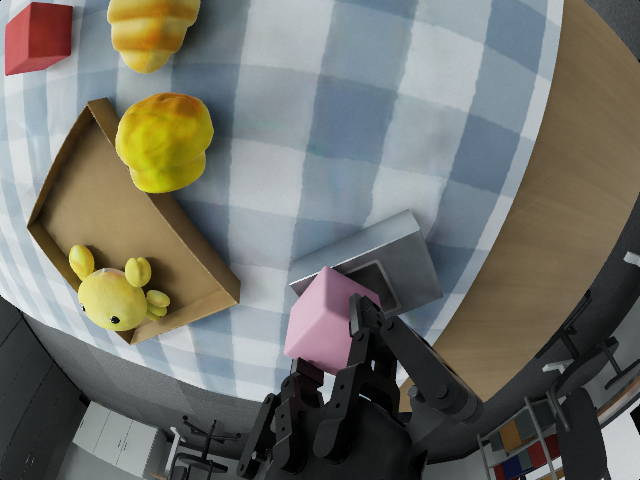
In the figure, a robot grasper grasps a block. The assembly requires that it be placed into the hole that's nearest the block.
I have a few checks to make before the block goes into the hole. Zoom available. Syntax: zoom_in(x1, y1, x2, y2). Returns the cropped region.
zoom_in(240, 190, 460, 410)
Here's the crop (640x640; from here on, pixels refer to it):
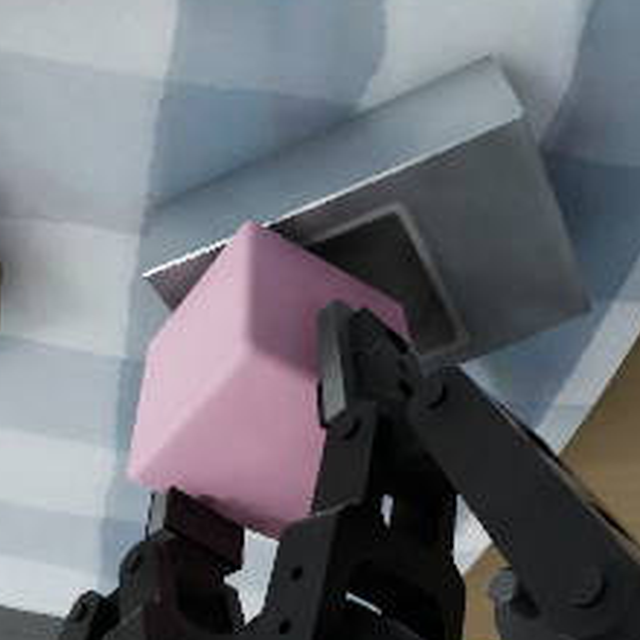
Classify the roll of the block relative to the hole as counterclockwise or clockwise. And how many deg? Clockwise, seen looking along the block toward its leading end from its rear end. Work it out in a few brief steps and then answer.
Across its leading end, its midline runs from (195, 282) to (347, 363)
Matched to the hole, that would run from (230, 256) to (313, 385)
So it's rolled about 28° counterclockwise
Answer: counterclockwise, 28 deg
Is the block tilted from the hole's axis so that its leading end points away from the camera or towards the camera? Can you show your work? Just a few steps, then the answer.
Leading end at (274, 325)
30 mm back along its center line: (276, 404)
If it were straight, that would be at (276, 413)
The difference has a component of 8.3 px towards the camera
At about 2.74 px/mm, that's 8.3 / 2.74 = 3.0 mm
Its rear end leans asin(3.0 / 30) = 6° that way, so its leading end points away from the camera
Answer: away
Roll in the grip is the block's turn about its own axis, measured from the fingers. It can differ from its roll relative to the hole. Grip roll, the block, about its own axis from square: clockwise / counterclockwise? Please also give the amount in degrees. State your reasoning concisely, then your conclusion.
Across its leading end, its midline runs from (195, 282) to (347, 363)
Square in the fingers, that would run from (205, 271) to (336, 373)
So it's rolled about 10° counterclockwise
Answer: counterclockwise, 10 deg
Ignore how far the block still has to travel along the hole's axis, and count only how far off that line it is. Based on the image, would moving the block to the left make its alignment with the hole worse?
Yes
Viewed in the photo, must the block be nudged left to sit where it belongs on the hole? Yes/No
No
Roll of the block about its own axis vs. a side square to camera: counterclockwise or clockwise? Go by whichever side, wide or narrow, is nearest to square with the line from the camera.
clockwise
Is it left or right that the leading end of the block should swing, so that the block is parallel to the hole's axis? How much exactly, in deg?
right, 1 deg
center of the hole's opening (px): (342, 314)
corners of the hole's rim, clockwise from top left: (212, 284), (395, 210), (461, 339), (297, 399)
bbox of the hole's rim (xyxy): [212, 210, 461, 399]
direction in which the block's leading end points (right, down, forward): [0.03, -0.42, 0.90]
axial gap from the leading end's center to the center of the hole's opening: 3.7 mm
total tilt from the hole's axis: 6 deg
